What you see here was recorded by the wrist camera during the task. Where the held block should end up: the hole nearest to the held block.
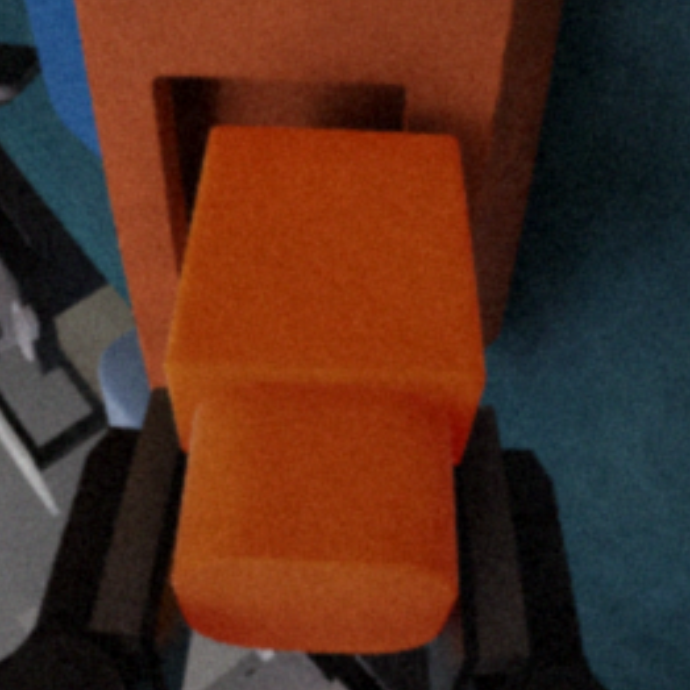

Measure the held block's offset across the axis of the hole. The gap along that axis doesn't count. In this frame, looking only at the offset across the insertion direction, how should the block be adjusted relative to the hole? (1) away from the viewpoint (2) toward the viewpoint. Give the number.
2
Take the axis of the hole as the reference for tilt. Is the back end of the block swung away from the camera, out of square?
Yes
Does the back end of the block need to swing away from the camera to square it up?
No
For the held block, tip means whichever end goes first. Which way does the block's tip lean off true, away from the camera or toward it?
Toward
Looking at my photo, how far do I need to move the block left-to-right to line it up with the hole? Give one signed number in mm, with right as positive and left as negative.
-7.4 mm
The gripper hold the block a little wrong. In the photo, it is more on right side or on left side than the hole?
Right side
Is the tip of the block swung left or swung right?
It's swung left.
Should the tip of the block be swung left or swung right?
It should be swung right.
